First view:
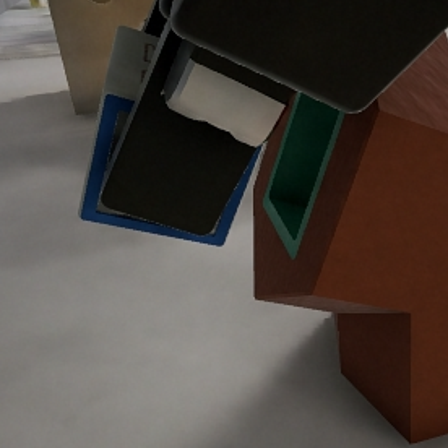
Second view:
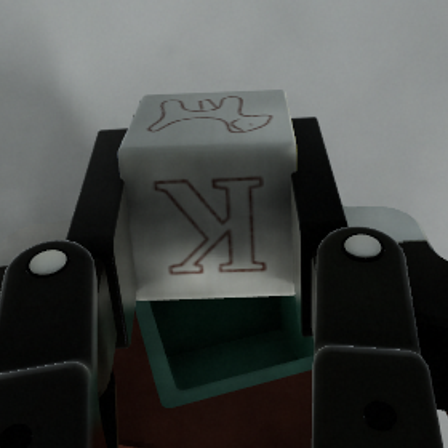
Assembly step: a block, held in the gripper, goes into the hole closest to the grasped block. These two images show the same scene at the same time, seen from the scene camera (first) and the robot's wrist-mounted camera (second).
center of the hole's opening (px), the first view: [299, 158]
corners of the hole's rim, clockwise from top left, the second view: [146, 293], [278, 264], [336, 349], [177, 391]
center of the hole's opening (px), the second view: [234, 319]
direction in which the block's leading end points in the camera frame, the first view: [0.89, 0.18, 0.43]
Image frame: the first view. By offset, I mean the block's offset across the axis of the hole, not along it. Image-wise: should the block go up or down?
Up
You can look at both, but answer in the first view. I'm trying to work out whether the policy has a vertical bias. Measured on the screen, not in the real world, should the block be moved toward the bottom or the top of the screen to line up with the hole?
Top
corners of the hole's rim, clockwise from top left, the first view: [304, 83], [340, 109], [294, 242], [267, 196]
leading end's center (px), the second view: [218, 255]
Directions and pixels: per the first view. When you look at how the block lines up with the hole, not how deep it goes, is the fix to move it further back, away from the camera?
Yes
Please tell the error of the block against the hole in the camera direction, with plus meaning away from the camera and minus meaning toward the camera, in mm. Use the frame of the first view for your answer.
-1 mm
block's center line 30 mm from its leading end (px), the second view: [210, 116]
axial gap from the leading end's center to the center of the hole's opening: 14 mm
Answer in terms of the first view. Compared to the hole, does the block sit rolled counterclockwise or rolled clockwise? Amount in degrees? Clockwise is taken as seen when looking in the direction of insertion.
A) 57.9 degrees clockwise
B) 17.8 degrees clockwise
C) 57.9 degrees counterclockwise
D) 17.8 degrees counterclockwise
B
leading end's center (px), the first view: [241, 157]
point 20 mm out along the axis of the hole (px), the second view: [229, 234]
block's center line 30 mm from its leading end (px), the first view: [98, 119]
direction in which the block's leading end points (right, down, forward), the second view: [0.04, 0.95, 0.32]
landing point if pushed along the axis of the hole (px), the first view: [297, 172]
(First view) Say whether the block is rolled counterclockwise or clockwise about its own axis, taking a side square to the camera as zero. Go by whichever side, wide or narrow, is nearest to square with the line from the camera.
clockwise
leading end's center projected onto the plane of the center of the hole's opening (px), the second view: [222, 312]
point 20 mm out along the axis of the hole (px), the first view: [216, 134]
